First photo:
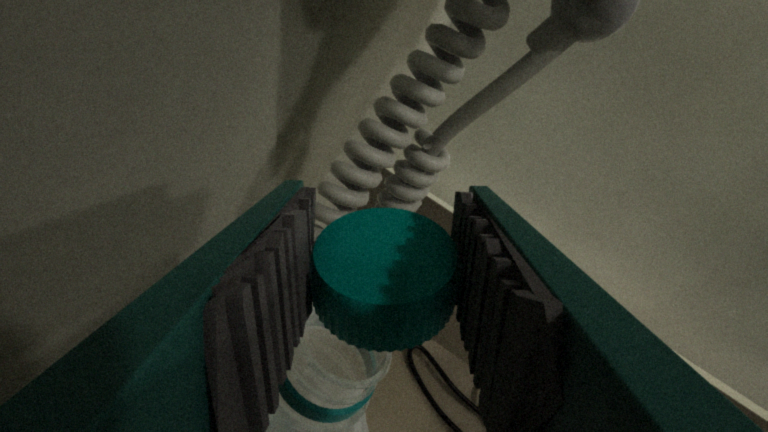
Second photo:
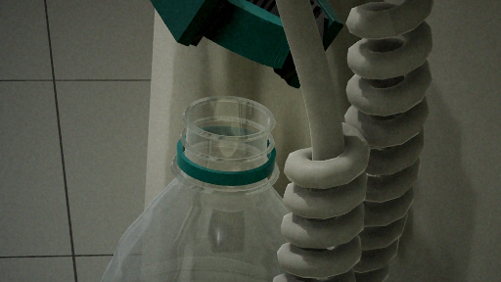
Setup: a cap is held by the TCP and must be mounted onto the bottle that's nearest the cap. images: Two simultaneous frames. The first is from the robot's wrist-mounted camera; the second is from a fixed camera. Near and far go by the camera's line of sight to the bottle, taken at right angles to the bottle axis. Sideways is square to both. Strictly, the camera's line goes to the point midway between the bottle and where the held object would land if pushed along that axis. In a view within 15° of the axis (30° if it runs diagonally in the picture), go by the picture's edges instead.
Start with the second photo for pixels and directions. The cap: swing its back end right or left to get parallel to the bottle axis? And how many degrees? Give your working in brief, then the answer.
Bottom at [232, 44]
10 mm back along its center line: [247, 13]
If it were straight, that would be at [234, 12]
The difference has a component of 12.4 px right
At about 3.44 px/mm, that's 12.4 / 3.44 = 3.6 mm
Its back end leans asin(3.6 / 10) = 21° that way, so its bottom points left
Final answer: left, 21°
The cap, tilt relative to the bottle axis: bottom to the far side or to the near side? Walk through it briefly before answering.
If it were straight, the cap would be seen about 65° from end-on
It's seen about 83° from end-on
Its back end leans 83 - 65 = 18° to the far side, so its bottom points to the near side
Final answer: near side
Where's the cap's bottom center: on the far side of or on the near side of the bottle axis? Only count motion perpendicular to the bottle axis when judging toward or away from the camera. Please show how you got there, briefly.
The second photo: bottom at [232, 44], bottle at [229, 115]
The first photo: bottom at [384, 288], bottle at [347, 334]
Let g be the gap along the axis, d the offset away from the second photo's camera, and s the offset to the right in the second photo
s ≈ -0.8 mm
In the second photo it looks 21.0 mm out along the axis: 0.89 g + 0.46 d = 21.0
In the first photo it looks 12.7 mm out along the axis: 0.69 g - 0.73 d + 0.06 s = 12.7
Solving: g = 21.9 mm, d = 3.3 mm
Final answer: far side
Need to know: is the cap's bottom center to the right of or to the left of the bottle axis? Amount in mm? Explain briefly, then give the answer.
Bottom at [232, 44], bottle at [229, 115]
Gap along the axis ≈ 21.9 mm
Pushed straight on, it lands at [227, 110]
Its miss has a component of 2.6 px left
Scale that way ≈ 3.35 px/mm
Offset = 2.6 / 3.35 = 0.8 mm
Final answer: left, 0.8 mm
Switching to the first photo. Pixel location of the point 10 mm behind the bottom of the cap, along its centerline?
[385, 255]
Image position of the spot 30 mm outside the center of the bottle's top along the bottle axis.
[404, 256]
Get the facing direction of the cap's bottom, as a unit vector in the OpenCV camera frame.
[-0.03, 0.81, 0.59]
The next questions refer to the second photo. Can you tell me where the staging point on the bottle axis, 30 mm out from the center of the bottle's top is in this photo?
[236, 23]
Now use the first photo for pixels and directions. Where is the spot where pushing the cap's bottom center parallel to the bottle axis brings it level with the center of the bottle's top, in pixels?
[343, 344]
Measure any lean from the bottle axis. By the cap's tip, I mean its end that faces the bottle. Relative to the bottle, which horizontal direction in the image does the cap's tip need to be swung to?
Left
